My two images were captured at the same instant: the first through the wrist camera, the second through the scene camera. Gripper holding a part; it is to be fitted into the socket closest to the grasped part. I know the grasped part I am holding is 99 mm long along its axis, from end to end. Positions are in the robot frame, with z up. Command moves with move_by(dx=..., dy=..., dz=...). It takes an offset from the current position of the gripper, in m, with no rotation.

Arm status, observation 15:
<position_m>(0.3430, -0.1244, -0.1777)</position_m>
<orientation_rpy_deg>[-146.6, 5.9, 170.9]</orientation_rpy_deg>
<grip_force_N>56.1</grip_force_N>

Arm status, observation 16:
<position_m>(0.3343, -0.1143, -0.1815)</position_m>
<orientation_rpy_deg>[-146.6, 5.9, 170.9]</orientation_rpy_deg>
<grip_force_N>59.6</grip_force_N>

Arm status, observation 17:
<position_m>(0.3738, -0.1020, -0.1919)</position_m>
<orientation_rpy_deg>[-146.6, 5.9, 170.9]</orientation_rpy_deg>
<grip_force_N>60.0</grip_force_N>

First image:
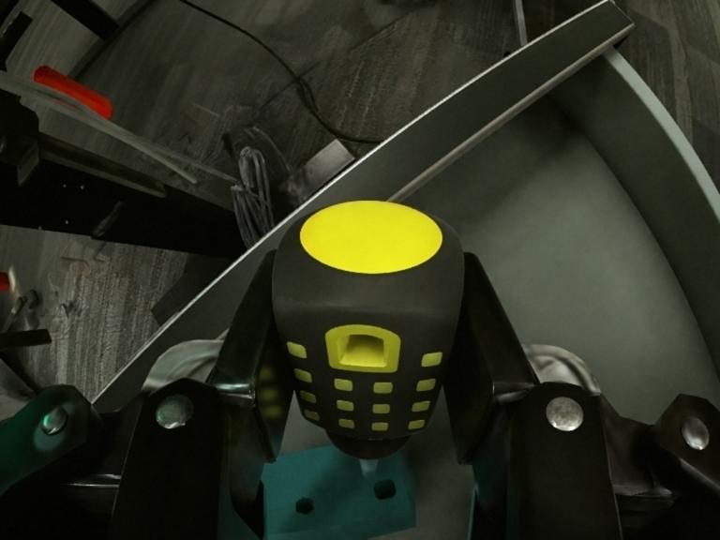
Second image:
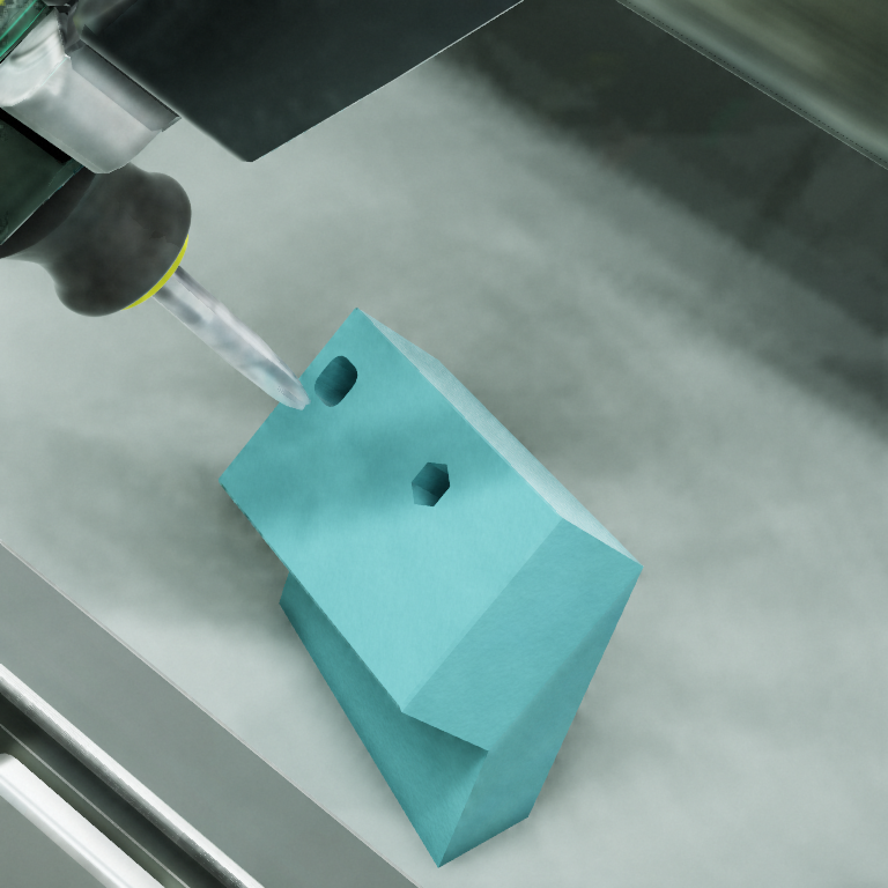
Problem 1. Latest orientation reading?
[-146.6, 5.9, 170.9]
